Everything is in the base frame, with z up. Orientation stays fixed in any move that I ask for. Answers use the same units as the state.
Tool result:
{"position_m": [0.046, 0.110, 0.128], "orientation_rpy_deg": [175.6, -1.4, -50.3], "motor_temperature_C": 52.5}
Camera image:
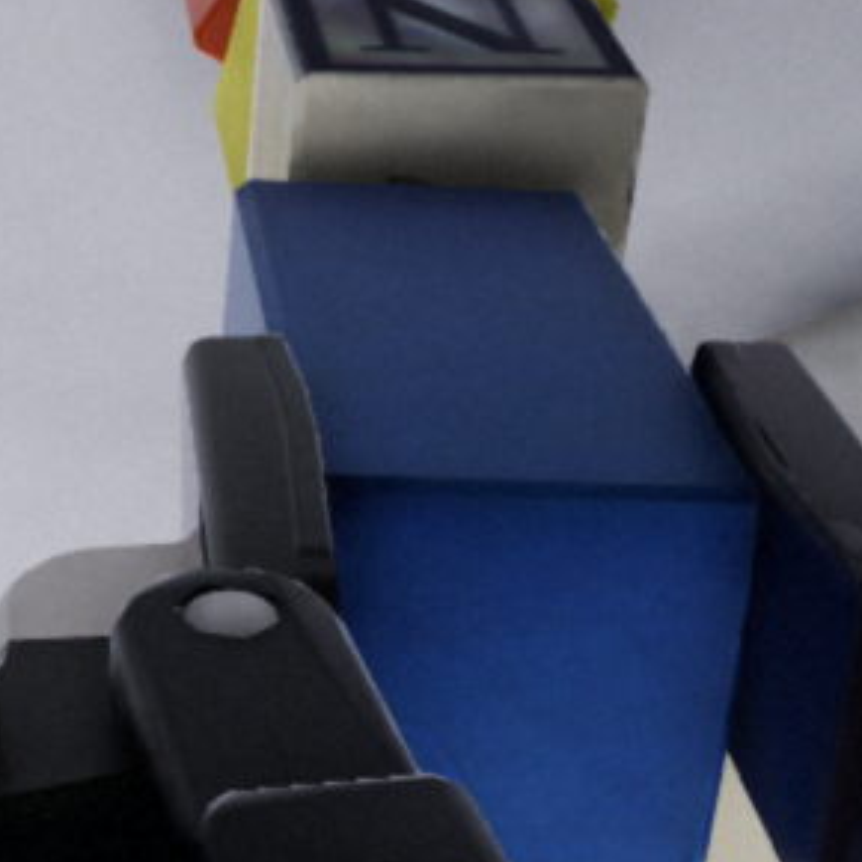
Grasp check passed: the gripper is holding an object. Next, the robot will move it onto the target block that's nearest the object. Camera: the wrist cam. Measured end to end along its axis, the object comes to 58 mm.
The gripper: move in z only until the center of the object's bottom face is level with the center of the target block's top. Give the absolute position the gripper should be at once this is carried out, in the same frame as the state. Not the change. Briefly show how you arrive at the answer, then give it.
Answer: Now at [0.046, 0.110, 0.128]
Move by [0.000, 0.000, -0.004]
x: 0.046 + 0.000 = 0.046
y: 0.110 + 0.000 = 0.110
z: 0.128 - 0.004 = 0.124
Final answer: [0.046, 0.110, 0.124]
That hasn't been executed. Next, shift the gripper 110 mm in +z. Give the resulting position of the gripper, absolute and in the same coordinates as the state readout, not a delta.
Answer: [0.046, 0.110, 0.238]
